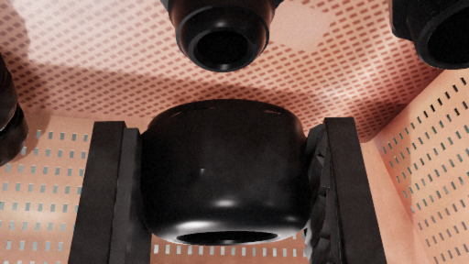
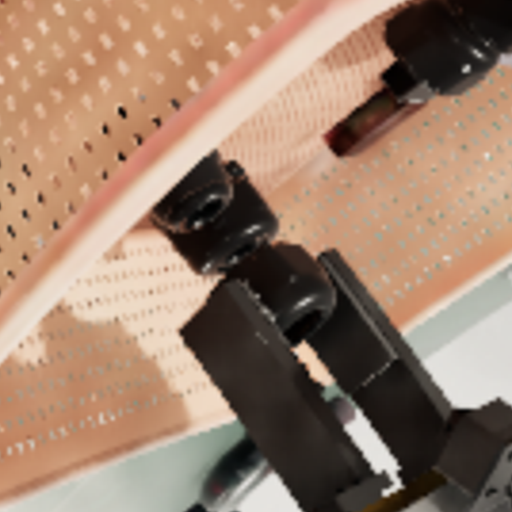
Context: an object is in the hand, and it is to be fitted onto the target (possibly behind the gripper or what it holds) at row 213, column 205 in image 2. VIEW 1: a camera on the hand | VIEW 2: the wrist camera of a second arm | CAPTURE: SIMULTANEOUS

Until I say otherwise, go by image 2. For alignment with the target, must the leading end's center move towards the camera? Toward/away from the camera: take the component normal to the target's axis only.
Yes
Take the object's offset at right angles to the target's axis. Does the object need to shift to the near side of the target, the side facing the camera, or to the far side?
near
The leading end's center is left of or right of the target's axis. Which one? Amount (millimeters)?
3 mm left
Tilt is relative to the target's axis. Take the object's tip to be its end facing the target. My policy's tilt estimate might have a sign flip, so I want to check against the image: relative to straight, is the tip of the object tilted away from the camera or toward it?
The tip is tilted away from the camera.
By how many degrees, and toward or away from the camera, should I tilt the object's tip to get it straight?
5 degrees, toward the camera.
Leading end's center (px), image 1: (225, 130)
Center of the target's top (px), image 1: (223, 51)
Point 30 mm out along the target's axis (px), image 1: (226, 143)
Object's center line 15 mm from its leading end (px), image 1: (226, 189)
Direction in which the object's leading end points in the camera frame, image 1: [-0.03, -0.94, 0.35]
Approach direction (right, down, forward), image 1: [-0.04, -0.87, 0.49]
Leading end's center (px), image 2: (246, 279)
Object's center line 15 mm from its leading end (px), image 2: (276, 309)
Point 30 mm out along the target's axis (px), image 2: (255, 278)
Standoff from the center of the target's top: 28 mm
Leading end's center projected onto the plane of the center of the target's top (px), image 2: (200, 219)
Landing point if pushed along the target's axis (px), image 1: (222, 43)
